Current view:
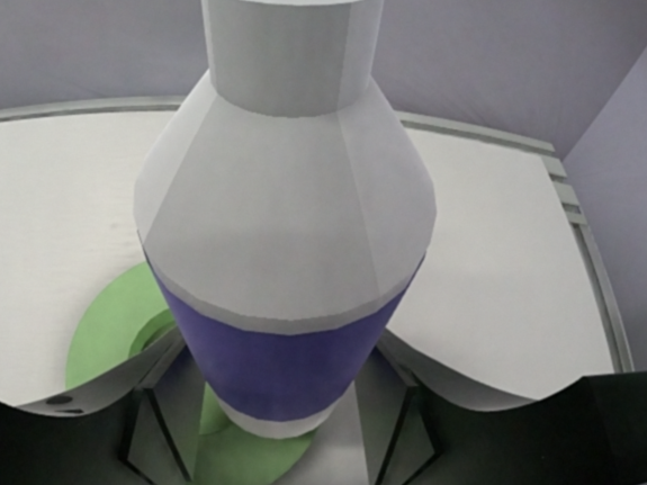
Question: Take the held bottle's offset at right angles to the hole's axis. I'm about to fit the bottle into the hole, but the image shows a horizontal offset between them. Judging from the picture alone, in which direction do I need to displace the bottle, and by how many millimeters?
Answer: Left, 32.0 mm.
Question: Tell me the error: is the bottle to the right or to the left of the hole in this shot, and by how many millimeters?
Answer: To the right, 32.0 millimeters
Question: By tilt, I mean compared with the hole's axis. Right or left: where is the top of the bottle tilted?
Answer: left
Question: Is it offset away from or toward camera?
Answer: Toward
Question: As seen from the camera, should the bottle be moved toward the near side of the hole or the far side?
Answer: far
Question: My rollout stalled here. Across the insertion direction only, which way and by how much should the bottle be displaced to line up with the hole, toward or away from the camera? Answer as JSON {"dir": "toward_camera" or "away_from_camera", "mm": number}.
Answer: {"dir": "away_from_camera", "mm": 5.6}
